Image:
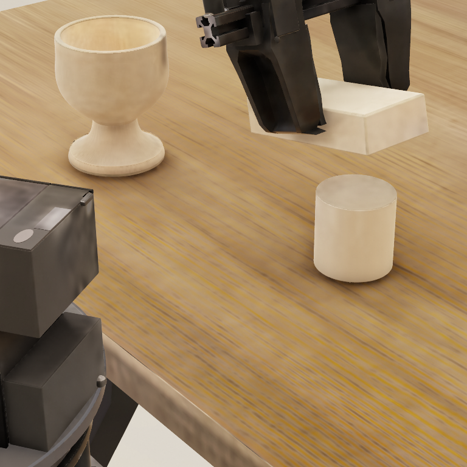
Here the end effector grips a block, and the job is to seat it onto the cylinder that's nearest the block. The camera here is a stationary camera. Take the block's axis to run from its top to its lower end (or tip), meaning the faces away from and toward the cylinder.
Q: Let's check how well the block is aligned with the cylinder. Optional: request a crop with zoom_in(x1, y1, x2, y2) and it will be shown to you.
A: zoom_in(197, 20, 467, 290)
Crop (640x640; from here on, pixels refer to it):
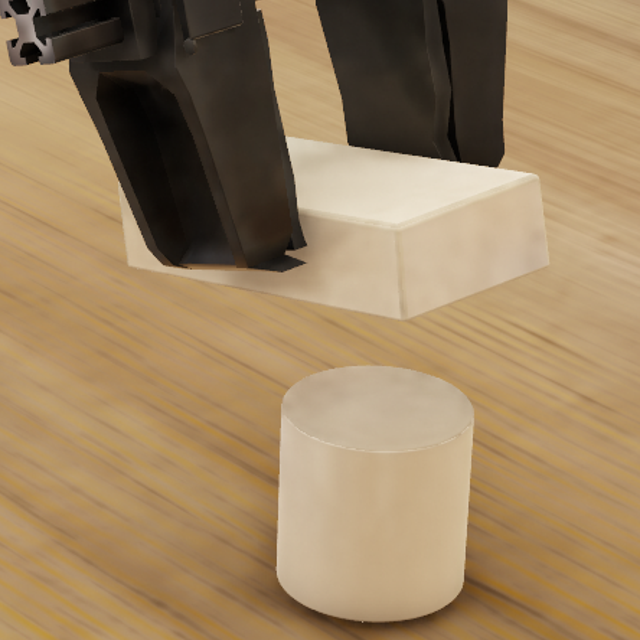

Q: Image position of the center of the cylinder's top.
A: (378, 406)

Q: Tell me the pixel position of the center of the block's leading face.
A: (332, 267)

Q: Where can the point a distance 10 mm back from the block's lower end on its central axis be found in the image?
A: (326, 203)

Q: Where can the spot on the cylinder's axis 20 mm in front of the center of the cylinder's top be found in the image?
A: (383, 287)

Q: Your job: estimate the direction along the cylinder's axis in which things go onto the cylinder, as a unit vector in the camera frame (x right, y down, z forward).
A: [0.01, 0.88, 0.47]

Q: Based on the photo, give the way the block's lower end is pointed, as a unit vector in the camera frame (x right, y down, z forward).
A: [0.12, 0.93, 0.34]

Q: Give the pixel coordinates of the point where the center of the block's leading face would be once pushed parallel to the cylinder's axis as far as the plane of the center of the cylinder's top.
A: (328, 385)

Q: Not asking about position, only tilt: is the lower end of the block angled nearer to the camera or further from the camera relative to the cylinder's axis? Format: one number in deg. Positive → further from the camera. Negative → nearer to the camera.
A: -7

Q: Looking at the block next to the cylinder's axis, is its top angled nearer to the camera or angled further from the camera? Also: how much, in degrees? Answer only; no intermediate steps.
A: Further, 7°

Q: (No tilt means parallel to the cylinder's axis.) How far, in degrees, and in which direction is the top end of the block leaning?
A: 8° to the left

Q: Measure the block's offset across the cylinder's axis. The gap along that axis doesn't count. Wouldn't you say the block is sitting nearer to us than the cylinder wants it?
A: No
